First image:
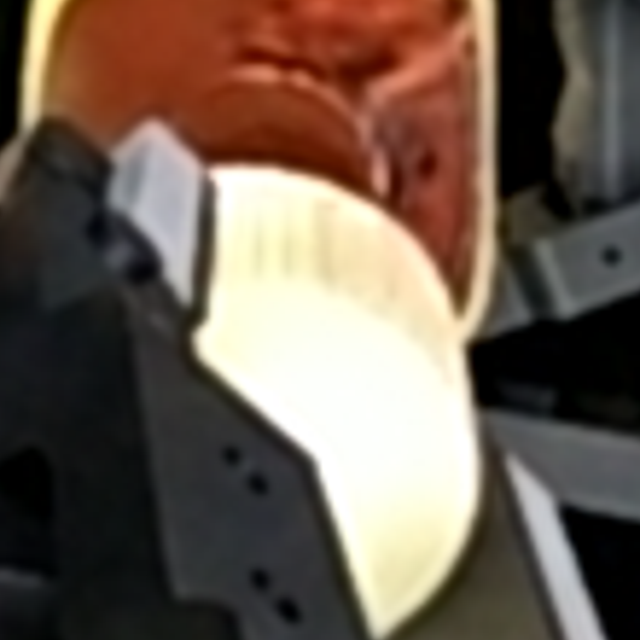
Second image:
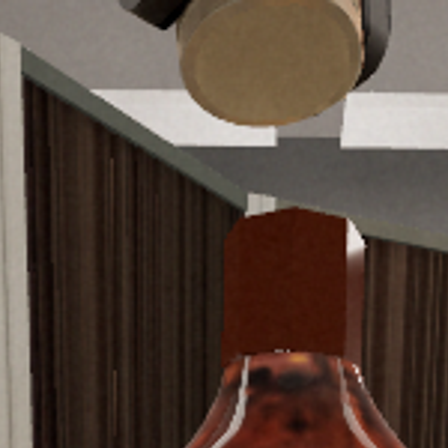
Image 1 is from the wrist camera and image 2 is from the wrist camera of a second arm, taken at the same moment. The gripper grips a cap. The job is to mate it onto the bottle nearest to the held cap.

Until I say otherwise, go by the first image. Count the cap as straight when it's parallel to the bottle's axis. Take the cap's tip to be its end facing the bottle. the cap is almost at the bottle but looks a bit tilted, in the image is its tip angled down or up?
its tip is angled up.

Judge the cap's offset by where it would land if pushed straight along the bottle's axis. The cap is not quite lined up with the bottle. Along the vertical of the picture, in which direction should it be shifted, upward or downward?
Upward

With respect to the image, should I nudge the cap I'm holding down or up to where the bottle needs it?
up

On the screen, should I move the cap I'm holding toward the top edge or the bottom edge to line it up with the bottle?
top
